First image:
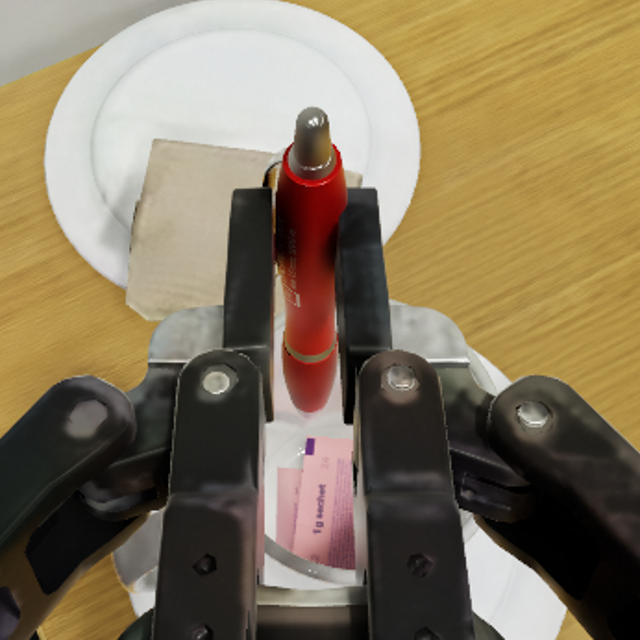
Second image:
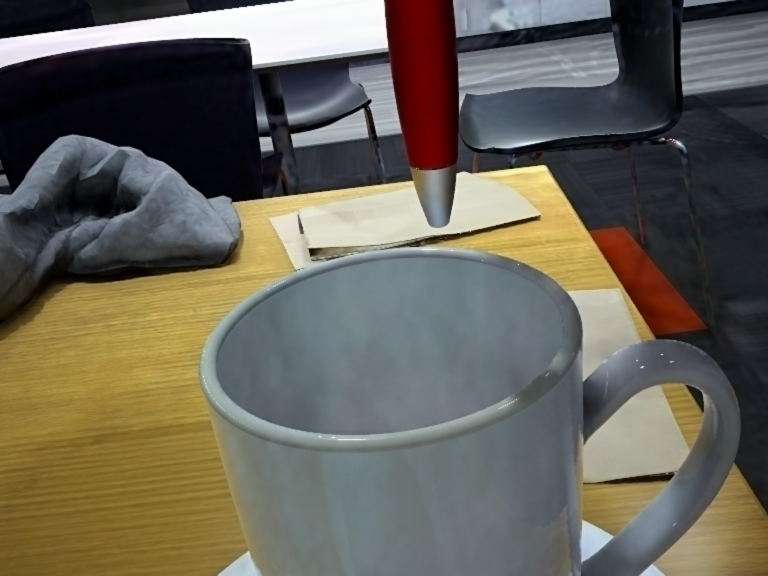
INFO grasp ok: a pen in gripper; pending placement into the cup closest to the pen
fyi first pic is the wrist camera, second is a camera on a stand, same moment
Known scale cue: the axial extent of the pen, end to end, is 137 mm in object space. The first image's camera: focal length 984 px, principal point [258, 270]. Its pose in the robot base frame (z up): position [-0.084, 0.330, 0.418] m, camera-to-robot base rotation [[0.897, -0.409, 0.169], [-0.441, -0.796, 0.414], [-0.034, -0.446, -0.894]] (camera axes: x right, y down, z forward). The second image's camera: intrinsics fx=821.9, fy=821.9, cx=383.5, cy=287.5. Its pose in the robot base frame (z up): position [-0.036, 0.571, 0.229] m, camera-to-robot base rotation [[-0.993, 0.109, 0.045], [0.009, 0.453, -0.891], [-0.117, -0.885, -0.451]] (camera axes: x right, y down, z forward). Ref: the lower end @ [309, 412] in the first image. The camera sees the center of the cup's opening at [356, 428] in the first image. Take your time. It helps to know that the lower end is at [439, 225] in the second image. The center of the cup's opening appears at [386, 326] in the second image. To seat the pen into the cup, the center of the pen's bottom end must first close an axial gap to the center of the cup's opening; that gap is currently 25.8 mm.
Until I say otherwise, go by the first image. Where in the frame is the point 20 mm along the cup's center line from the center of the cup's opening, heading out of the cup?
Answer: [360, 406]
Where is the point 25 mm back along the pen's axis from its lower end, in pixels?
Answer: [309, 379]
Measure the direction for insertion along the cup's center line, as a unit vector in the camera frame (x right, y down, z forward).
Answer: [0.03, 0.45, 0.89]
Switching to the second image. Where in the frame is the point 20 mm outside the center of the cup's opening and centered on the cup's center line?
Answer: [376, 249]
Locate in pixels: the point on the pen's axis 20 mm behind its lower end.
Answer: [430, 136]
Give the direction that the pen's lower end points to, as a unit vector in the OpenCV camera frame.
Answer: [0.12, 0.88, 0.46]
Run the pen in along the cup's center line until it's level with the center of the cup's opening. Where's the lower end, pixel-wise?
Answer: [448, 326]
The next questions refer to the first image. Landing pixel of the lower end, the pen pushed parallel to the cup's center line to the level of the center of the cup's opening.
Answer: [308, 439]
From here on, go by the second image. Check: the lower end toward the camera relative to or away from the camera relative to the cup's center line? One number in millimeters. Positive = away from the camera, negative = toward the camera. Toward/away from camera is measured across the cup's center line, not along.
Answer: -3.6
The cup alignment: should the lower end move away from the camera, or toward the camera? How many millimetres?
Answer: 3.6 mm away
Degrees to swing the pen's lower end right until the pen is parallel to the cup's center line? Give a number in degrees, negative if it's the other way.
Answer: 0
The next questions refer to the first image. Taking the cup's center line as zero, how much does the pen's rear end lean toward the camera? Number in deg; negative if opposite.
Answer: -1
